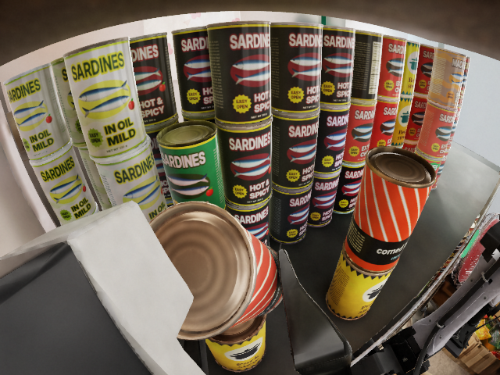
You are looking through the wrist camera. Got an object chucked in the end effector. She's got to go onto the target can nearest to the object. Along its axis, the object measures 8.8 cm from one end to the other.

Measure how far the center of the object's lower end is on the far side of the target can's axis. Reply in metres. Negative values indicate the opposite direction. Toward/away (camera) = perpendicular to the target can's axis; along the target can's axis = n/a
0.011

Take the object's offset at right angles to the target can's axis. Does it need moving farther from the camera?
No.

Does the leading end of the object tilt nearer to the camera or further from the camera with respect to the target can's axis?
Further

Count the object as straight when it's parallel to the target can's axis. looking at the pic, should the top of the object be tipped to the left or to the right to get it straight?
right

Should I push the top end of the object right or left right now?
Right
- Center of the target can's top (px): [229, 309]
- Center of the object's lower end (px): [248, 279]
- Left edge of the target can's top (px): [191, 313]
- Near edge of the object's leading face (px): [261, 316]
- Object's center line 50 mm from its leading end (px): [221, 275]
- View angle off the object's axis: 16°
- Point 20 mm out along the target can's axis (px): [225, 295]
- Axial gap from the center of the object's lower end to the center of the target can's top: 0.019 m
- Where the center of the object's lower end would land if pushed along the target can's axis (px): [250, 293]
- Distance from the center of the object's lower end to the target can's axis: 0.020 m
